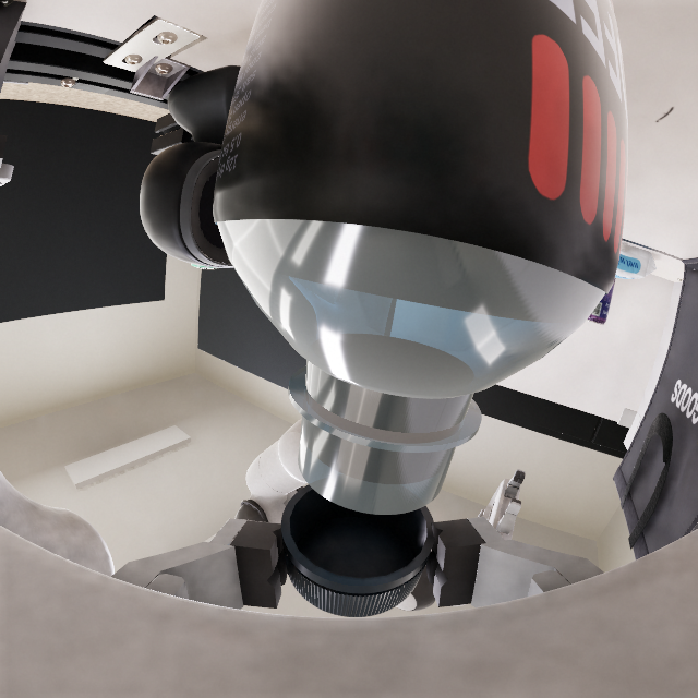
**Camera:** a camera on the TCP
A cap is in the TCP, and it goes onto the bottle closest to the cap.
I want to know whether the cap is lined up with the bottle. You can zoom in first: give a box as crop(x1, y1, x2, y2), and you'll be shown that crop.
crop(230, 340, 530, 640)
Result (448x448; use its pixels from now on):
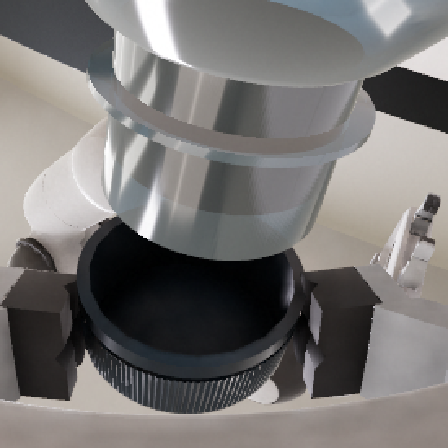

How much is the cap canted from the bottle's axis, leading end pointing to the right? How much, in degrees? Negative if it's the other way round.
-4.1

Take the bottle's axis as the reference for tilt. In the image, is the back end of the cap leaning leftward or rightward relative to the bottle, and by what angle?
Rightward, 4.1°

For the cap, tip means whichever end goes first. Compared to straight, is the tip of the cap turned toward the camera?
Yes

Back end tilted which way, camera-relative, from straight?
Away from the camera.

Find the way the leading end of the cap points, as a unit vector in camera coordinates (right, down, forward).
[0.06, -0.94, -0.33]

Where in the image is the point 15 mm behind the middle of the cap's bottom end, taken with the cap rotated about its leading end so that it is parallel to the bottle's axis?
(179, 324)

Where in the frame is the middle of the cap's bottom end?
(192, 271)

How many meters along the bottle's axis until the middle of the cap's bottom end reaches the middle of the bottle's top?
0.0192 m

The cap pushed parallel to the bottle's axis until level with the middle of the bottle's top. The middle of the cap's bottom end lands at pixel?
(213, 182)

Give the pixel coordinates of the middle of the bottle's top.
(211, 184)
